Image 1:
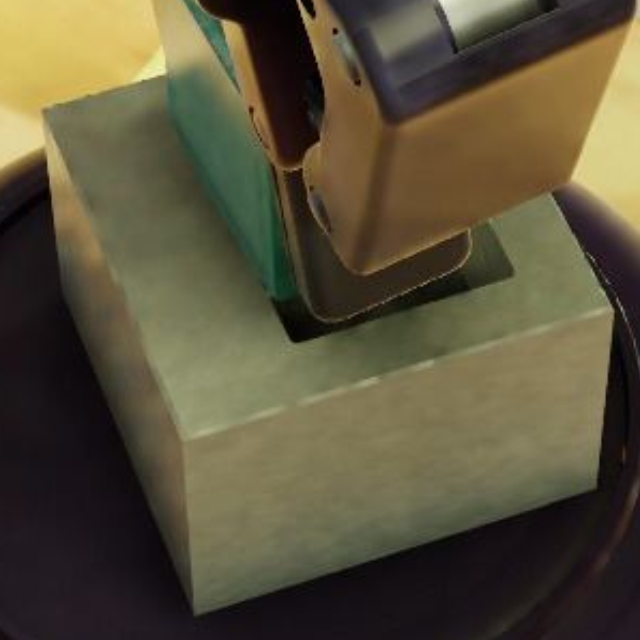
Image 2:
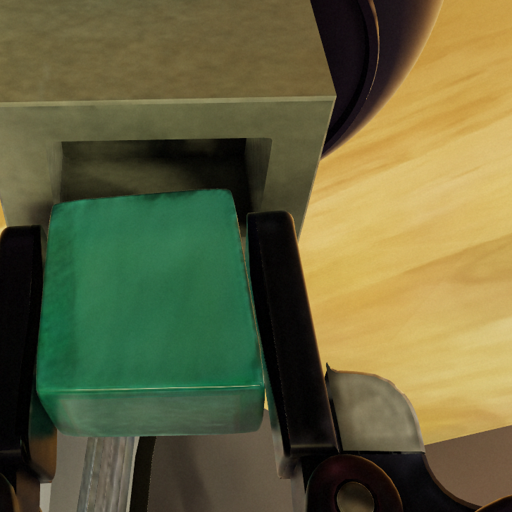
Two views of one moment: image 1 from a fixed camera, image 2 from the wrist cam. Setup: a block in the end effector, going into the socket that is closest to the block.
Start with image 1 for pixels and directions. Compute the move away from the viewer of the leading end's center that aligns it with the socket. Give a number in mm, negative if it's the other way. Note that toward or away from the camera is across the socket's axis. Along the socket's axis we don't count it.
0
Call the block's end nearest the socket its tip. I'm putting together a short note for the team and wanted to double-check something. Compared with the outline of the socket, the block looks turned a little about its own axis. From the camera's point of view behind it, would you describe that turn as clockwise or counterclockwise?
Counterclockwise
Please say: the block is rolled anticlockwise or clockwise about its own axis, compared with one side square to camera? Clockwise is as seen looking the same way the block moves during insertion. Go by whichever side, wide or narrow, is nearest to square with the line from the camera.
Anticlockwise
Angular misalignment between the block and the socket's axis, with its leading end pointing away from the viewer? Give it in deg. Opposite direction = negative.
1
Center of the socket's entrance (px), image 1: (350, 199)
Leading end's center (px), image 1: (308, 179)
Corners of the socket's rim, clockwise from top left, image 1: (189, 124), (406, 62), (518, 276), (291, 345)
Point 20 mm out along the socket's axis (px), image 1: (350, 96)
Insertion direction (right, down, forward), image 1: [0.03, 0.62, 0.79]
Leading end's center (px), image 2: (147, 226)
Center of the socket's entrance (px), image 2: (157, 192)
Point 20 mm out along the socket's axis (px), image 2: (161, 291)
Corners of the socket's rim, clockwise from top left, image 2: (43, 141), (274, 137), (255, 237), (58, 238)
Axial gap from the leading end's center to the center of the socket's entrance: 4 mm
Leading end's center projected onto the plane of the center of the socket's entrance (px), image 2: (147, 208)
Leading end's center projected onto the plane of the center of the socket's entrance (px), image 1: (308, 199)
